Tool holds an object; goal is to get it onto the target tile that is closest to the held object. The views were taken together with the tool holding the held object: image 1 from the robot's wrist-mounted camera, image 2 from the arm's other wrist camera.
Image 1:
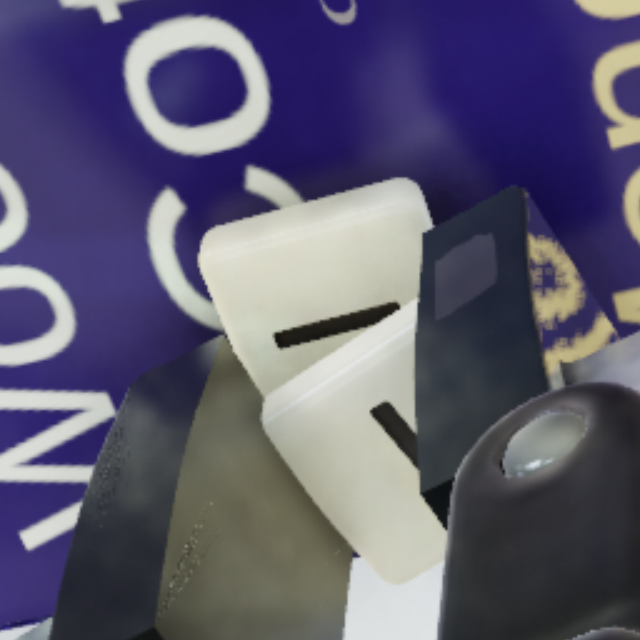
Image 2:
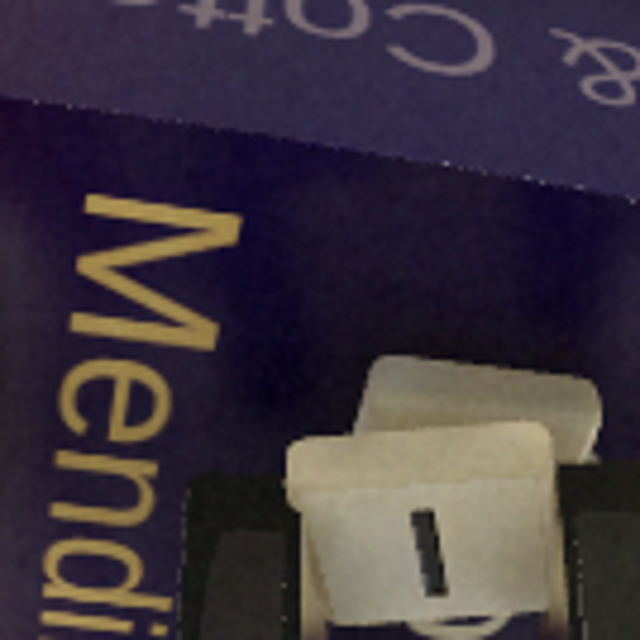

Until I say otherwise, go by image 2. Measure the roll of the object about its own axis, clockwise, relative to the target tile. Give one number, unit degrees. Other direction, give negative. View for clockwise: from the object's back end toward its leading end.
-19
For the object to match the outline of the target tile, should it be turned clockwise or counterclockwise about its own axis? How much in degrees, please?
Clockwise, 19 degrees
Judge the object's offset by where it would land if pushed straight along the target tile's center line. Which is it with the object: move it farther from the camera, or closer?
Move it farther from the camera, 7.3 mm.
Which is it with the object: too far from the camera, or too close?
Too close to the camera, 7.3 mm.
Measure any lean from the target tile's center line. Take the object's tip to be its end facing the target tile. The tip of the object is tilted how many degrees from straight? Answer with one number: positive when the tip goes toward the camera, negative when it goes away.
+4°
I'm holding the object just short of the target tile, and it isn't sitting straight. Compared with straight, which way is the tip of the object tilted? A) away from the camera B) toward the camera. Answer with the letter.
B
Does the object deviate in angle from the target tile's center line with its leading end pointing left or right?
Right
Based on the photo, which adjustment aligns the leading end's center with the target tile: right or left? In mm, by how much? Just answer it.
Right, 3.1 mm
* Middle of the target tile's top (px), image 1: [338, 322]
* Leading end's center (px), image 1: [418, 427]
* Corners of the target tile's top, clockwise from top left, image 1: [189, 255], [416, 194], [481, 387], [267, 440]
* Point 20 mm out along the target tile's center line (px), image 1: [328, 466]
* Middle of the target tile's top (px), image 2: [466, 482]
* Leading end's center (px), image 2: [429, 508]
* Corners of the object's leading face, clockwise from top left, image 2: [283, 438], [548, 416], [560, 570], [326, 588]
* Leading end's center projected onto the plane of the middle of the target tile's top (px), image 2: [422, 426]
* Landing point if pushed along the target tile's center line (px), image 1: [417, 366]
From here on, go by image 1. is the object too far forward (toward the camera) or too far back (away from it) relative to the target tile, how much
too far back, 4.1 mm
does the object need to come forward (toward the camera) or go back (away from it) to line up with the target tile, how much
forward, 4.1 mm
